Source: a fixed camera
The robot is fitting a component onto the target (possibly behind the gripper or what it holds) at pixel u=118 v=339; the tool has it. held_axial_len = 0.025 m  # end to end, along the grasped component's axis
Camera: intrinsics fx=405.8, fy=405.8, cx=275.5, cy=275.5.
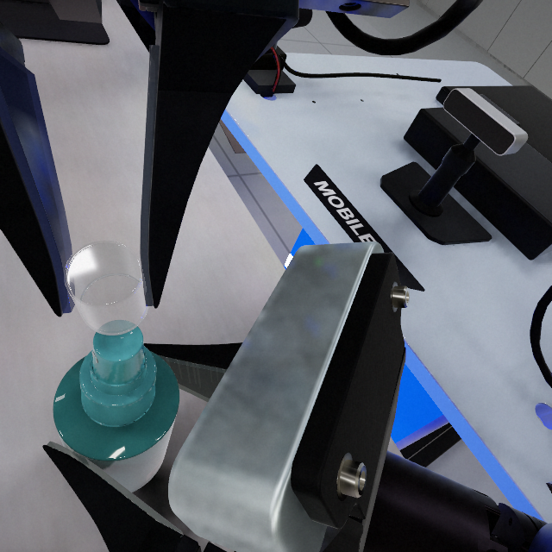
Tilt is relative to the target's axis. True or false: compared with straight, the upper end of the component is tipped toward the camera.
True
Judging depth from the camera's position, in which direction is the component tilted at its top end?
Toward the camera's position
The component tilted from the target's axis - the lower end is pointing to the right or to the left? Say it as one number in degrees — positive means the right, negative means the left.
6
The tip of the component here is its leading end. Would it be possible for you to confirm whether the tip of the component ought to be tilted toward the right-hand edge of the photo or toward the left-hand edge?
It ought to be tilted toward the left-hand edge.
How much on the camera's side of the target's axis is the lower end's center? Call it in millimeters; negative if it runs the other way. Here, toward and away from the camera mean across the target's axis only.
-11.0
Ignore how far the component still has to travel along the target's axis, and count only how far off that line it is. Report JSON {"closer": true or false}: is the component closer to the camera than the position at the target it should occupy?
{"closer": false}
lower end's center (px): (115,303)
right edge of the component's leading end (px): (149,301)
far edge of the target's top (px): (118,318)
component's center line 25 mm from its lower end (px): (103,271)
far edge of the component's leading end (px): (114,273)
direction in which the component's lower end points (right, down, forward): [-0.24, 0.39, 0.89]
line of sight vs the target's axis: 29°
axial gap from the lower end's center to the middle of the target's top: 3.1 mm
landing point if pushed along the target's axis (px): (115,309)
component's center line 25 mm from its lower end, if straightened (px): (114,251)
